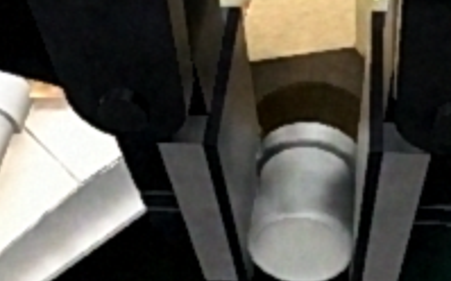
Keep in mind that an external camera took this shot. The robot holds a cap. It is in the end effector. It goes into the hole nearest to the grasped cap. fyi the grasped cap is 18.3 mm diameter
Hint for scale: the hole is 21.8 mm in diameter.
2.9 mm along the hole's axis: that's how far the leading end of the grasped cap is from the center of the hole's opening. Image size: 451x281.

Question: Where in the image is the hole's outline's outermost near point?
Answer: (317, 81)

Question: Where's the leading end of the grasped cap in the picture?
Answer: (309, 167)

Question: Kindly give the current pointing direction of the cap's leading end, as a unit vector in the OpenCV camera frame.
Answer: [0.09, -0.66, 0.75]

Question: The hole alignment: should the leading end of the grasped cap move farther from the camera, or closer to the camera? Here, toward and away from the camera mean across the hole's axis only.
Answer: Closer

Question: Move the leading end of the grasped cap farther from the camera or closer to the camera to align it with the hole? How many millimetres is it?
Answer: Closer, 3 mm

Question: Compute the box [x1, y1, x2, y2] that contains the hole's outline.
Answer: [245, 81, 380, 191]

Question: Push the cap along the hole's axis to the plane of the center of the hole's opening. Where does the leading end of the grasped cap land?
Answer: (310, 156)

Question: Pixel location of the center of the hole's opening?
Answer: (312, 139)

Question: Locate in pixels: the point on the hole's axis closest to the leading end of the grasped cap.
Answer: (311, 150)

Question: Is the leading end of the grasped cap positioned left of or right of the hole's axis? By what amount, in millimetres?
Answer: 0 mm

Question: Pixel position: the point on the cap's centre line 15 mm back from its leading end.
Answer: (302, 231)

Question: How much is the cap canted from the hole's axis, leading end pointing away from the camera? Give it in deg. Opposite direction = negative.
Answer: -1
